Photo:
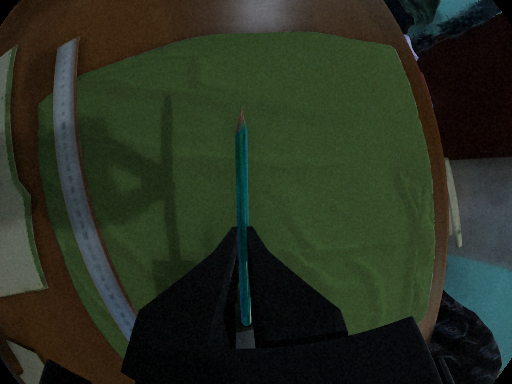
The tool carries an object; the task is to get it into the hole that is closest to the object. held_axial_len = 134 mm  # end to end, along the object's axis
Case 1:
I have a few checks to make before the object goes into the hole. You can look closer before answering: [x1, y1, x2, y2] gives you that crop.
[190, 260, 290, 360]
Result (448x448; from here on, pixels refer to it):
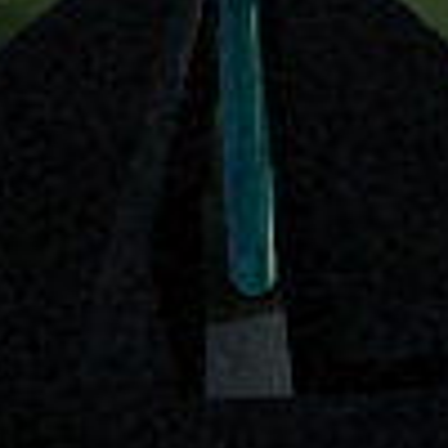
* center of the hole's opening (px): (255, 285)
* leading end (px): (253, 281)
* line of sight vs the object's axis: 49.9°
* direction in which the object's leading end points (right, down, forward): [0.02, 1.00, 0.08]
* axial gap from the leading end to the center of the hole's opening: 2.7 mm
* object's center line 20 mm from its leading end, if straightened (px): (246, 173)
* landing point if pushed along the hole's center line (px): (253, 295)
